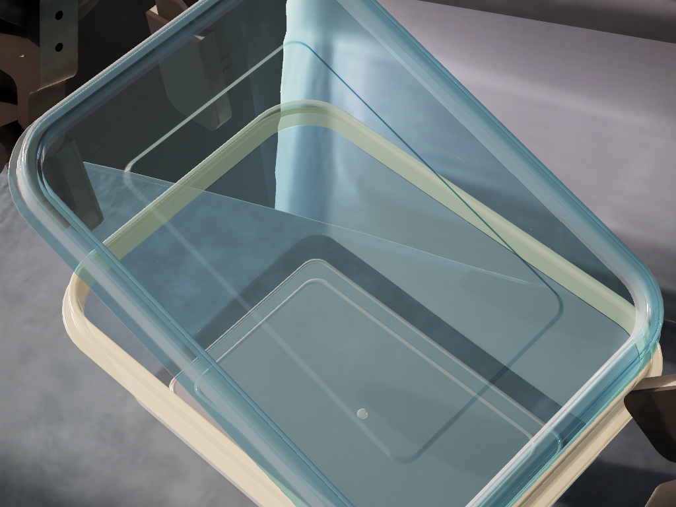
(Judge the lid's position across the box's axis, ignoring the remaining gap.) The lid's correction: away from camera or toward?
Away from the camera.
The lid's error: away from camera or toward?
Toward the camera.
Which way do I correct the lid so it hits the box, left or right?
right
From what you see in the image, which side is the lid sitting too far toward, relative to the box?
The left
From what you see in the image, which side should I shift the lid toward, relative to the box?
The right
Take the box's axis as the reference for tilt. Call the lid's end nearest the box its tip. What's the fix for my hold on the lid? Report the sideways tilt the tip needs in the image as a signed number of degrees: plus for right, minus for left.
14.9°
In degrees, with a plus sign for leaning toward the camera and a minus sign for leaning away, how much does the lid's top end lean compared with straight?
+14.8°
